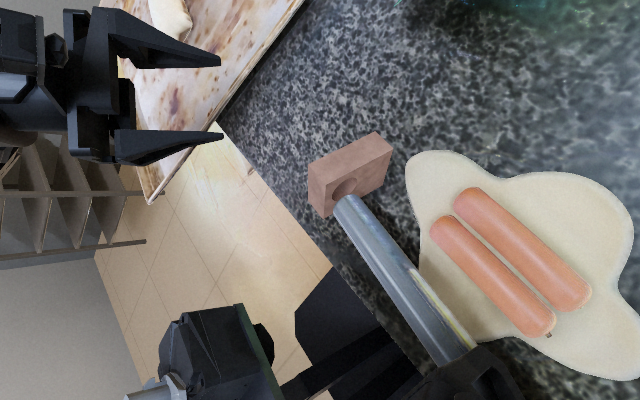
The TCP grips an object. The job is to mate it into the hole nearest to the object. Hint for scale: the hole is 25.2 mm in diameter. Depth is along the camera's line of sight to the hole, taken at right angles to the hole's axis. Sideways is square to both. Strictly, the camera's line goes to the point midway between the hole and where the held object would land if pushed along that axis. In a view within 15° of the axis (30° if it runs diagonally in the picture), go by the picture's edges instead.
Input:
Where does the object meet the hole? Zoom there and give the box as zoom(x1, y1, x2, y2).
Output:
zoom(280, 150, 450, 320)
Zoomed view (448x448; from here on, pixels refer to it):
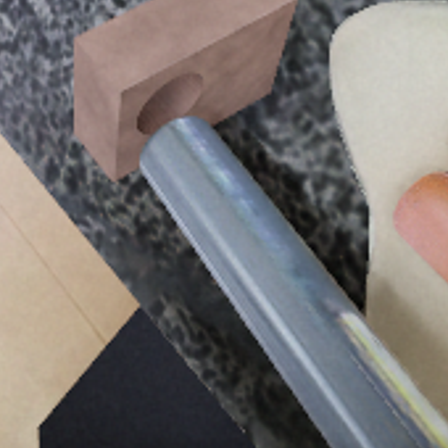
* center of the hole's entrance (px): [170, 103]
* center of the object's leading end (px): [175, 147]
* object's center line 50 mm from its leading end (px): [270, 276]
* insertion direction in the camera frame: [-0.56, -0.69, 0.45]
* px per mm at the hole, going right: 3.3
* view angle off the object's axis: 52.8 degrees
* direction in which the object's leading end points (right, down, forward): [-0.43, -0.63, 0.65]
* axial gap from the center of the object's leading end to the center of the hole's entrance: 17.8 mm
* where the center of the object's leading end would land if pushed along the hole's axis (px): [138, 104]
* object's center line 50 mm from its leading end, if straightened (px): [290, 282]
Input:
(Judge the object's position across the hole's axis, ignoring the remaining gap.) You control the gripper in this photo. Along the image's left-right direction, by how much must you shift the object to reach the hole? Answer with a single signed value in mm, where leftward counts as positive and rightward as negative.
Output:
-7.4 mm
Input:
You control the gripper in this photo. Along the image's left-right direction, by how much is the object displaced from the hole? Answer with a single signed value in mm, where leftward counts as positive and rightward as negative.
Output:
+7.4 mm
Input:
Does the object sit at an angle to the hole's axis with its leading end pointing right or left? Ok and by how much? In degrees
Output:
right, 3.1 degrees
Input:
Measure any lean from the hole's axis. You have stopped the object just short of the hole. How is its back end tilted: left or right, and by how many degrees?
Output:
Left, 3.1°
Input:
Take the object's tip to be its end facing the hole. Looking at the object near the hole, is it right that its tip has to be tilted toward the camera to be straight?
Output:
Yes
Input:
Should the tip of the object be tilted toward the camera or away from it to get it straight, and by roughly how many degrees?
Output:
Toward the camera, 13.9°
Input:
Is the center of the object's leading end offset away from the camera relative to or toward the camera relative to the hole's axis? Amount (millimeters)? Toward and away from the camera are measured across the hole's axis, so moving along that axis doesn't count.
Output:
toward, 13.4 mm
